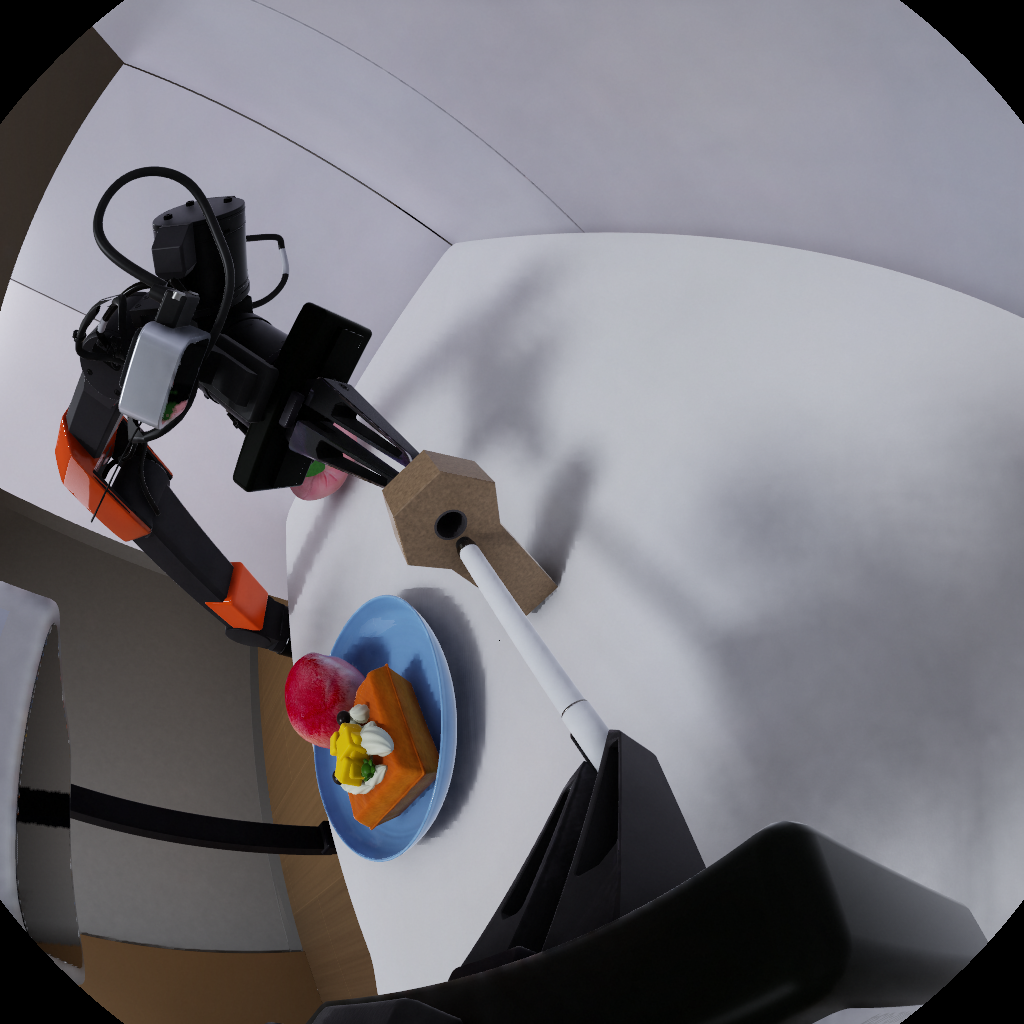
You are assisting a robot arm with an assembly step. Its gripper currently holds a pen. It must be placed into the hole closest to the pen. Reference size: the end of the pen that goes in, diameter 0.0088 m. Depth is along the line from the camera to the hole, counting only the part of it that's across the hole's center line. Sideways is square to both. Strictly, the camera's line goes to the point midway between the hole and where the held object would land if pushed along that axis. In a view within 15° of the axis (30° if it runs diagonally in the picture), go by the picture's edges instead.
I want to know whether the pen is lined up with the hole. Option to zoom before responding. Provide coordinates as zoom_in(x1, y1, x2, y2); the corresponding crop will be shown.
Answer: zoom_in(390, 480, 500, 590)
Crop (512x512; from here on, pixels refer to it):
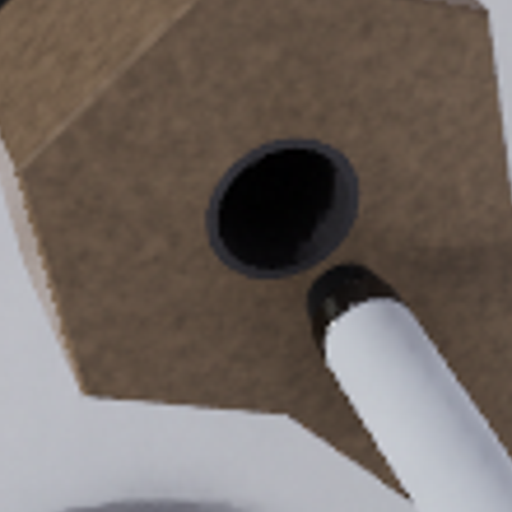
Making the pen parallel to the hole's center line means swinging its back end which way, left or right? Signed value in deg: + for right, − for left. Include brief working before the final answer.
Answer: Leading end at [334, 284]
20 mm back along its center line: [417, 412]
If it were straight, that would be at [418, 408]
The difference has a component of 2.7 px left
At about 11.84 px/mm, that's 2.7 / 11.84 = 0.2 mm
Its back end leans asin(0.2 / 20) = 1° that way, so its leading end points right
=> 1
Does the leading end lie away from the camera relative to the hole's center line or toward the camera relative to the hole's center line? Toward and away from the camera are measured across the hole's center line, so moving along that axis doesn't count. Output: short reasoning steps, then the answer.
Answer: Leading end at [334, 284], hole at [283, 209]
Gap along the axis ≈ 3.4 mm
Pushed straight in, it lands at [322, 265]
Its miss has a component of 67.4 px away from the camera
Scale that way ≈ 8.67 px/mm
Offset = 67.4 / 8.67 = 7.8 mm
=> Away
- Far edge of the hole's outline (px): [314, 255]
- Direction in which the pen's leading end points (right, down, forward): [-0.43, -0.49, 0.75]
